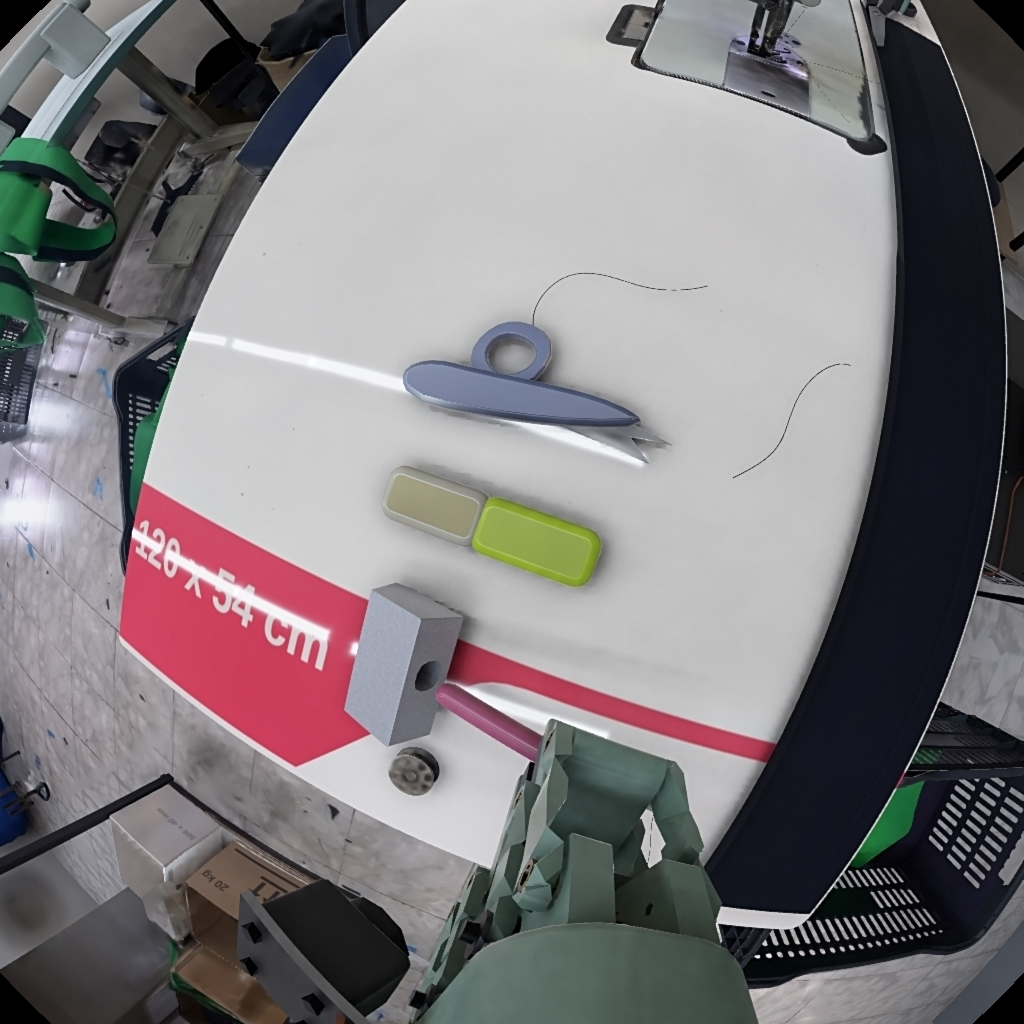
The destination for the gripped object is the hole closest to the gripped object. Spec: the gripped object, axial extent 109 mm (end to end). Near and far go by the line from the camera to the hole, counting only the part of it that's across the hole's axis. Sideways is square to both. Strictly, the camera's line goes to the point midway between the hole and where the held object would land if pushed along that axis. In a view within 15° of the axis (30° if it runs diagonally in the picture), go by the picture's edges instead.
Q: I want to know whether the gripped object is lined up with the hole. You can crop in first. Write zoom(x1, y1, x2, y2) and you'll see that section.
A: zoom(360, 590, 540, 770)
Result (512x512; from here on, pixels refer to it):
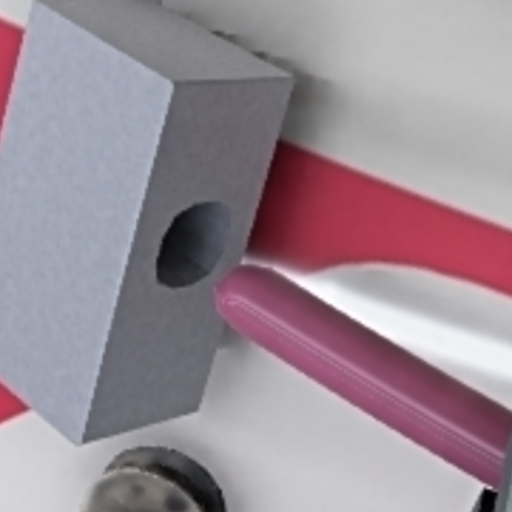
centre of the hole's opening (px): [193, 245]
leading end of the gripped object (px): [224, 279]
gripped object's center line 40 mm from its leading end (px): [453, 420]
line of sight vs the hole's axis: 55 degrees
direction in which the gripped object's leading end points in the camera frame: [-0.82, -0.33, 0.46]
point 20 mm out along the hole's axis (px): [286, 305]
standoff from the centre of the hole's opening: 13.4 mm
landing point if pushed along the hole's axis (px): [163, 238]

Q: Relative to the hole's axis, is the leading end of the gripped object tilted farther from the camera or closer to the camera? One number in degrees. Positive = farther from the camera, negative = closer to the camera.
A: -8

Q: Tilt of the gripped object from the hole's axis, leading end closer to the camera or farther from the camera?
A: closer

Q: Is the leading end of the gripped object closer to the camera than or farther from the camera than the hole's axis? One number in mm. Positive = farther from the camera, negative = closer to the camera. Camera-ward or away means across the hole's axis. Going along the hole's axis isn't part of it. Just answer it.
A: -7.6

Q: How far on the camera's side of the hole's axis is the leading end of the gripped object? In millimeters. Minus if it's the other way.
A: 7.6
